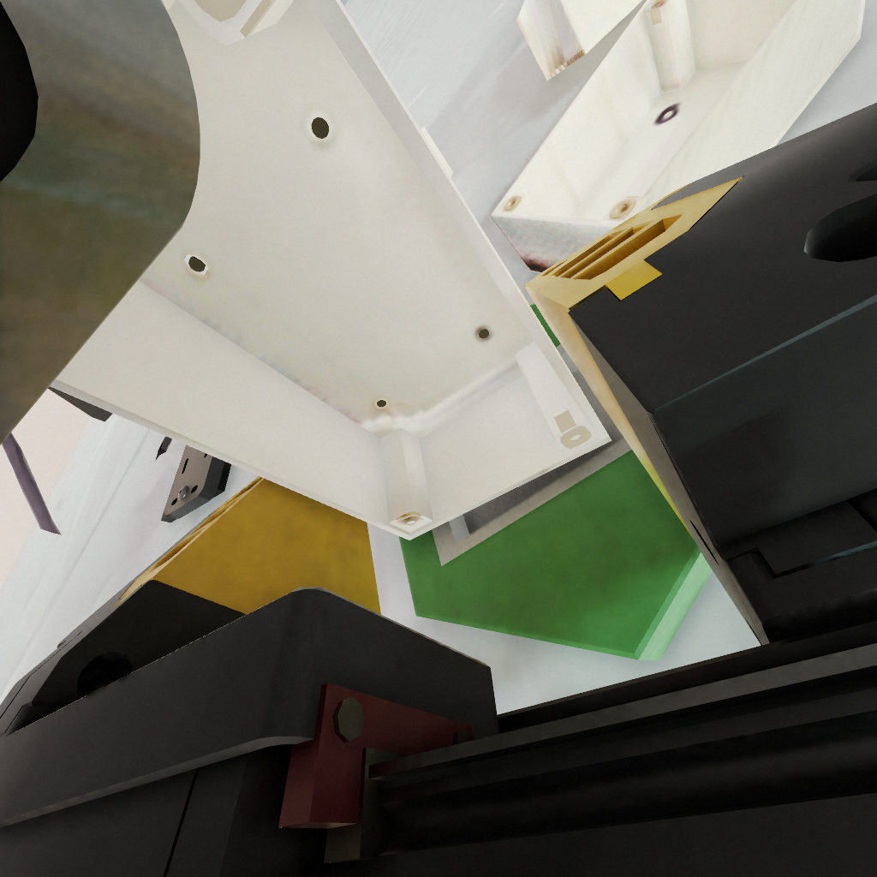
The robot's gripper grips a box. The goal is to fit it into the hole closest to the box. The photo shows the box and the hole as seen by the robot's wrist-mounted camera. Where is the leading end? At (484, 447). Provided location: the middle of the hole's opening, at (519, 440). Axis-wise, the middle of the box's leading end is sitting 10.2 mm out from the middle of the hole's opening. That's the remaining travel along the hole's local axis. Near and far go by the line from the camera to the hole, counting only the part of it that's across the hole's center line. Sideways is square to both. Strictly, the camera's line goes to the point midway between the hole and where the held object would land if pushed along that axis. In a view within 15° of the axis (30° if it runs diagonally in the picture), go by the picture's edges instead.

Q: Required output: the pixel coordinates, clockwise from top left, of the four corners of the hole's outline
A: (427, 455), (583, 337), (654, 418), (455, 543)
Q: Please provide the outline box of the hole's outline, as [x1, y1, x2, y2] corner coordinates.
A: [427, 337, 654, 543]
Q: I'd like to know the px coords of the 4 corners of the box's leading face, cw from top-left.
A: (396, 452), (560, 352), (611, 440), (409, 540)
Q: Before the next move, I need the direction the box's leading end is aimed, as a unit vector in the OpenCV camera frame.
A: [0.57, 0.42, 0.70]
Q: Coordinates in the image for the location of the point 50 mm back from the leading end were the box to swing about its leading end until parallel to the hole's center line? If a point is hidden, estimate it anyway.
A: (367, 365)
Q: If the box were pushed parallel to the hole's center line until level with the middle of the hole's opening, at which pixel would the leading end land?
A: (500, 458)
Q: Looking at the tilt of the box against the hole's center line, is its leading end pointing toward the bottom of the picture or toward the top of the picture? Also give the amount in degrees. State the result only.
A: down, 3 degrees
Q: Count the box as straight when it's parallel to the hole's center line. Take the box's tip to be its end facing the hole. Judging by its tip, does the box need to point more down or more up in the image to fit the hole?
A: up
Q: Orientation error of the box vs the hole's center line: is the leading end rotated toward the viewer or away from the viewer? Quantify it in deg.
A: away, 1 degree
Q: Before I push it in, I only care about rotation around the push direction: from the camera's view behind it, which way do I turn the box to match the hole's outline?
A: Counterclockwise
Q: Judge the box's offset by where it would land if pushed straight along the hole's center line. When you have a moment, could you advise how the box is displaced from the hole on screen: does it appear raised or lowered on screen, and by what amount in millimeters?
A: Lowered, 9 mm
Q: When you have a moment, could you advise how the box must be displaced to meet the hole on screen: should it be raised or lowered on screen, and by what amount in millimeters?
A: Raised, 9 mm
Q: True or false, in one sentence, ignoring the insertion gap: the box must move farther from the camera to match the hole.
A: False, it must not move farther from the camera.
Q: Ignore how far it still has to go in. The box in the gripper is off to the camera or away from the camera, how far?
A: Away from the camera, 2 mm.
